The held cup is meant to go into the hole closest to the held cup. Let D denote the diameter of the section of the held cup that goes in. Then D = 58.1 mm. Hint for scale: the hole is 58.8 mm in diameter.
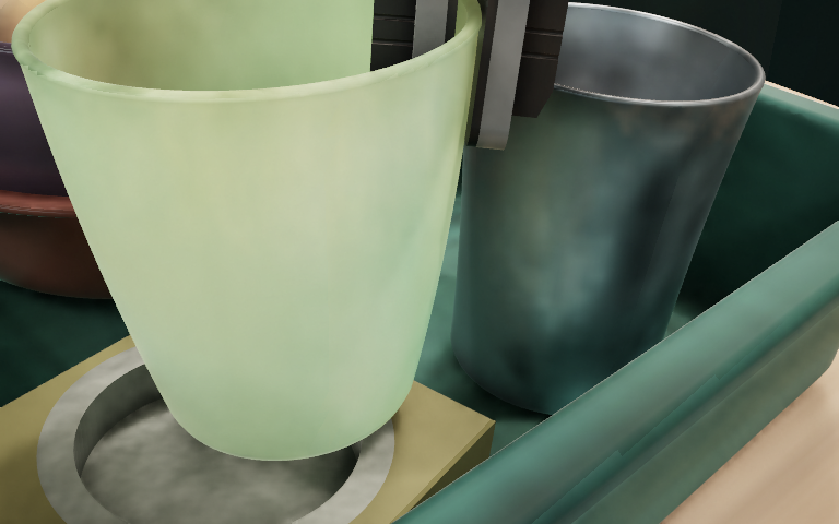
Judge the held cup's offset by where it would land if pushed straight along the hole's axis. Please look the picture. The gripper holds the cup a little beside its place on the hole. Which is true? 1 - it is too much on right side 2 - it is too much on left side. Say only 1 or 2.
1
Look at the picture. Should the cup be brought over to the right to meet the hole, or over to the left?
left
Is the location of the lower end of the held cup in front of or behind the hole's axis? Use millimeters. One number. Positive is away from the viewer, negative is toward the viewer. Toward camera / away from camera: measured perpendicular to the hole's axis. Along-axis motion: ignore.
11
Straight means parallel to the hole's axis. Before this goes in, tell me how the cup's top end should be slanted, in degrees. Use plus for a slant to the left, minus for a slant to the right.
-6.2°
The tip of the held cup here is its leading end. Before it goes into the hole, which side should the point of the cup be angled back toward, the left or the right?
It should be angled back toward the left.
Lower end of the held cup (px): x=292, y=380
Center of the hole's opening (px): x=222, y=431
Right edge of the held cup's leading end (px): x=410, y=368
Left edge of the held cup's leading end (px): x=170, y=391
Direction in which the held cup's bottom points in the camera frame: [0.01, 0.85, 0.53]
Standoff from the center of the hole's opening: 5 mm
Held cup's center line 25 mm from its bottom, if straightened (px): x=295, y=285
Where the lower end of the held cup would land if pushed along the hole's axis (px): x=291, y=396
